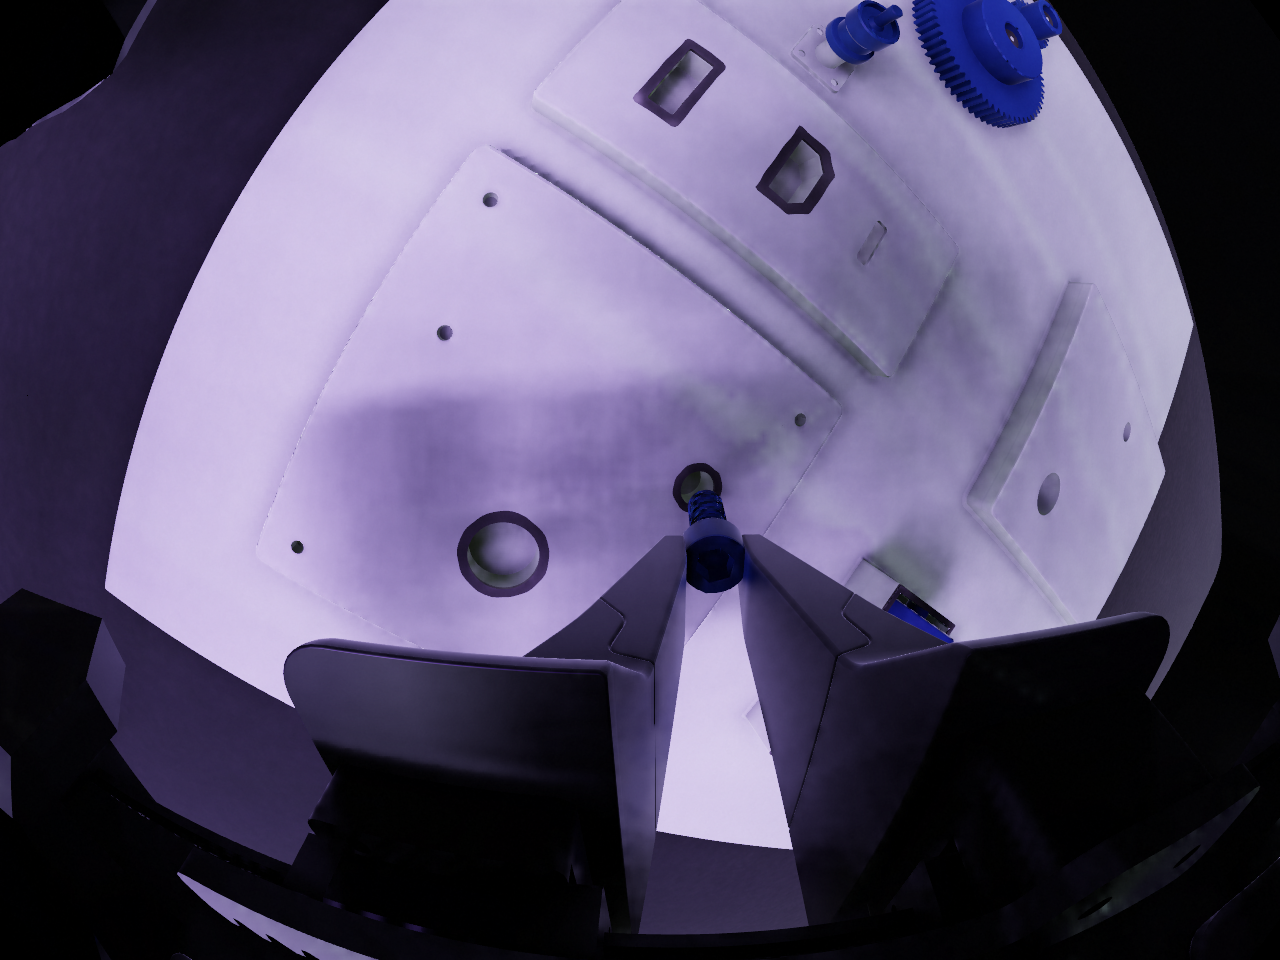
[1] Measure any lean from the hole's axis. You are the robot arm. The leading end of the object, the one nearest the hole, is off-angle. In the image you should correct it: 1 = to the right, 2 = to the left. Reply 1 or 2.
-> 2
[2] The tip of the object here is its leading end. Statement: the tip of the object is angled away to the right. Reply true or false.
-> true
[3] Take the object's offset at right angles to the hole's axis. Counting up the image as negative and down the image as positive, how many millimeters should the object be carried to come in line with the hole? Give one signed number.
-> -3 mm
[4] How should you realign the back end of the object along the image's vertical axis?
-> Tilt it up
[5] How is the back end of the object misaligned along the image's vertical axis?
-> Tilted down
